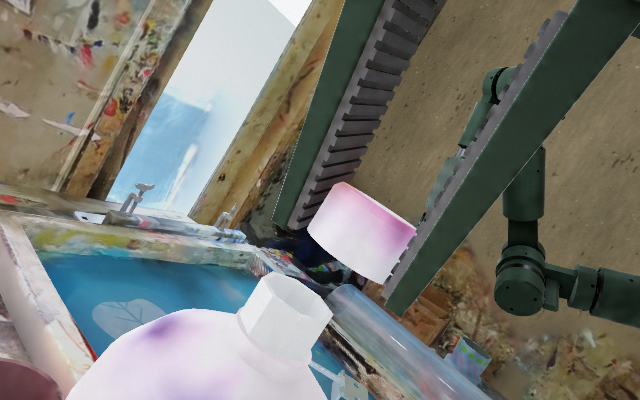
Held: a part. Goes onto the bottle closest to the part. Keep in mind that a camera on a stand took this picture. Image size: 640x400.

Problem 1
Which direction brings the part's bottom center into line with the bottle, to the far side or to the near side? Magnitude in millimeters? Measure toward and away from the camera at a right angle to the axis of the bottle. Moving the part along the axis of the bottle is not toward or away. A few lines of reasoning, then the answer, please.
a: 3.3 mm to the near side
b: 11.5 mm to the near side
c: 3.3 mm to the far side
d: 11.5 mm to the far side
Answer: Bottom at (348, 254), bottle at (298, 296)
Gap along the axis ≈ 16.7 mm
Pushed straight on, it lands at (316, 303)
Its miss has a component of 4.2 px to the far side
Scale that way ≈ 1.26 px/mm
Offset = 4.2 / 1.26 = 3.3 mm
Answer: a
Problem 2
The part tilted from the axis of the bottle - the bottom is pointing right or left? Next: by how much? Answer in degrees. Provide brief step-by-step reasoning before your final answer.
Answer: Bottom at (348, 254)
10 mm back along its center line: (368, 224)
If it were straight, that would be at (368, 223)
The difference has a component of 0.4 px right
At about 3.72 px/mm, that's 0.4 / 3.72 = 0.1 mm
Its tail end leans asin(0.1 / 10) = 1° that way, so its bottom points left
Answer: Left, 1 degree
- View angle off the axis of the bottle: 70 degrees
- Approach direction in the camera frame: [-0.52, 0.84, 0.12]
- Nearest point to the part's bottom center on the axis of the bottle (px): (330, 245)
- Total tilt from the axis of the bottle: 1 degree
